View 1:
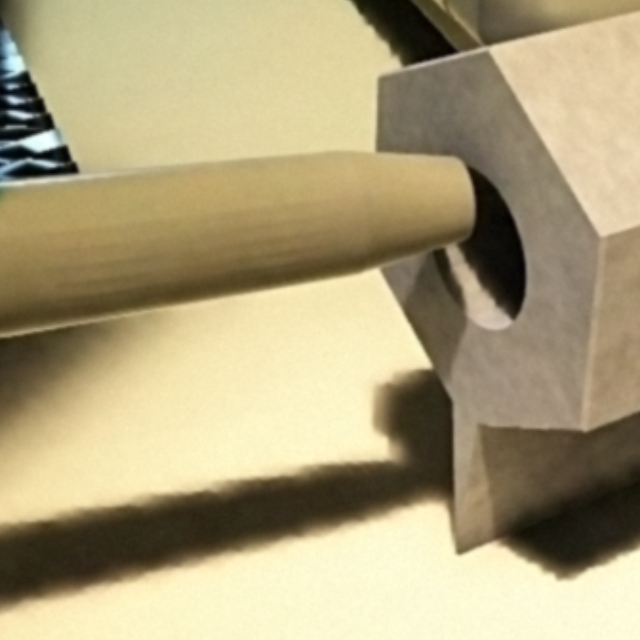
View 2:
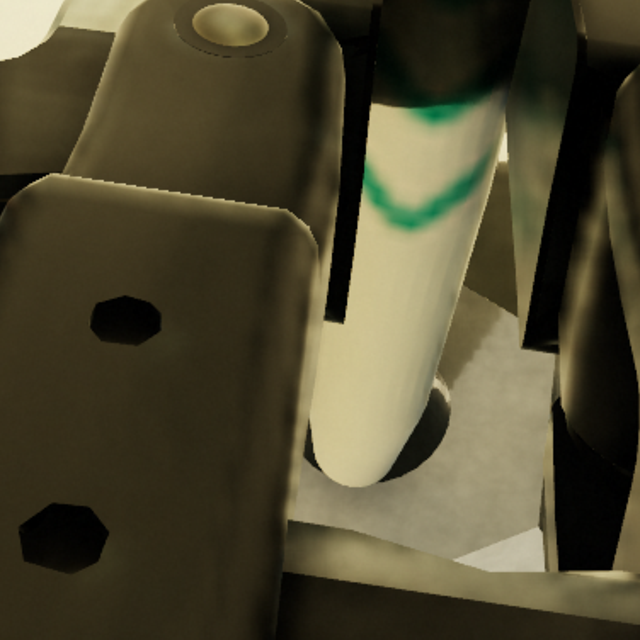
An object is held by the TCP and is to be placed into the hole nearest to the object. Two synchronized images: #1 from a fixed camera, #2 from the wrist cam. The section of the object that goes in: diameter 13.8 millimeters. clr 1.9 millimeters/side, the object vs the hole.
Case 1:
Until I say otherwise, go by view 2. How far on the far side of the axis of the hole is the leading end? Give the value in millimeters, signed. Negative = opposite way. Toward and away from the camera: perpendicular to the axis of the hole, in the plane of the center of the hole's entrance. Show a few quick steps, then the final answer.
View 2: leading end at (353,450), hole at (369,409)
View 1: leading end at (461,198), hole at (475,247)
Let g be the gap along the axis, d the offset away from view 2's camera, and s the offset to the right in view 2
s ≈ -2.4 mm
In view 2 it looks -3.6 mm out along the axis: 0.59 g + 0.81 d + 0.01 s = -3.6
In view 1 it looks -0.1 mm out along the axis: 0.86 g + 0.15 d + 0.49 s = -0.1
Solving: g = 2.3 mm, d = -6.1 mm
Answer: -6.1

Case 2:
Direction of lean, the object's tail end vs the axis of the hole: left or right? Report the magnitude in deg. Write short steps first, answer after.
Leading end at (353,450)
50 mm back along its center line: (419,125)
If it were straight, that would be at (290,102)
The difference has a component of 121.9 px right
At about 11.65 px/mm, that's 121.9 / 11.65 = 10.5 mm
Its tail end leans asin(10.5 / 50) = 12° that way, so its leading end points left
Answer: 12° right

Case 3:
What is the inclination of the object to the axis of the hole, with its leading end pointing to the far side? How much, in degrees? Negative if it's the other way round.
5

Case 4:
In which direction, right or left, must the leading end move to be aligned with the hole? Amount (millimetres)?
2.4 mm right
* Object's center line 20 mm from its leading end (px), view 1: (268,223)
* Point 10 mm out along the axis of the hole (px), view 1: (394,272)
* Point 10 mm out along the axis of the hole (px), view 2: (359,350)
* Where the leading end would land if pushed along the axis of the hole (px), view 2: (356,463)
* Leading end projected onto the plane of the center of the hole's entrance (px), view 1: (480,192)
